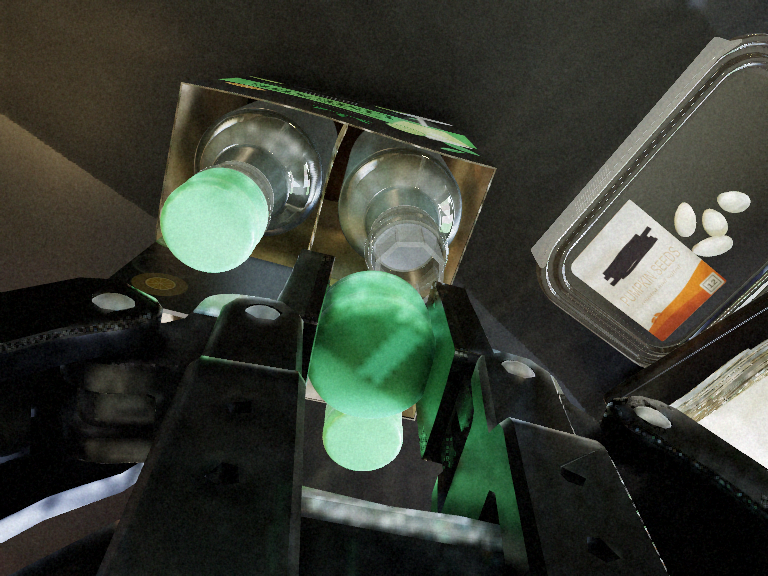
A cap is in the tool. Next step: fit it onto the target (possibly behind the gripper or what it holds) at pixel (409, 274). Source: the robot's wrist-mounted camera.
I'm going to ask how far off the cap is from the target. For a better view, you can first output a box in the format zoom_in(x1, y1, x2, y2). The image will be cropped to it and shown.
zoom_in(300, 160, 540, 400)
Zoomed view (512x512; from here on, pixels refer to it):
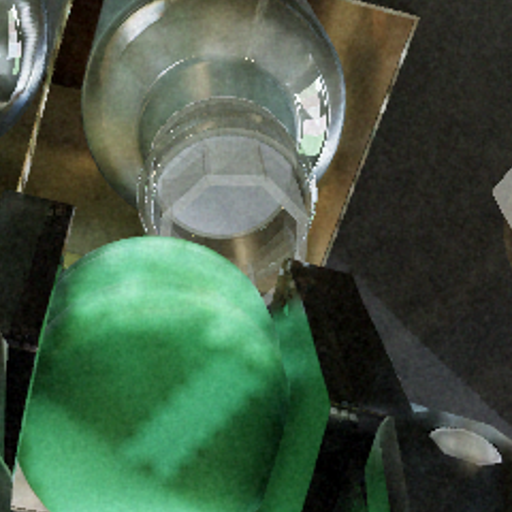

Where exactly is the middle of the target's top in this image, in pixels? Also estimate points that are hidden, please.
[233, 245]

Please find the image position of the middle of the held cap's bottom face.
[152, 351]

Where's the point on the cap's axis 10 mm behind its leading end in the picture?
[152, 393]

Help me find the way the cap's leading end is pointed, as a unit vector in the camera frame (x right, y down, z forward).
[-0.02, -0.33, 0.94]

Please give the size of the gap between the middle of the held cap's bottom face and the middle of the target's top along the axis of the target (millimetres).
34.2

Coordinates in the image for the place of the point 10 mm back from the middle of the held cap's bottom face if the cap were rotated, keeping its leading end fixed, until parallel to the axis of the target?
[151, 400]

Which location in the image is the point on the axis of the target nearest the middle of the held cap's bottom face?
[251, 369]

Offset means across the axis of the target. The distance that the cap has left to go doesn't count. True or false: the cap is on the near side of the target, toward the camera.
True

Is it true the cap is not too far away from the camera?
Yes

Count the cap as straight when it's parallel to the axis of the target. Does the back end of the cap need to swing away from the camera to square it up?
Yes

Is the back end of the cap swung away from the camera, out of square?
No
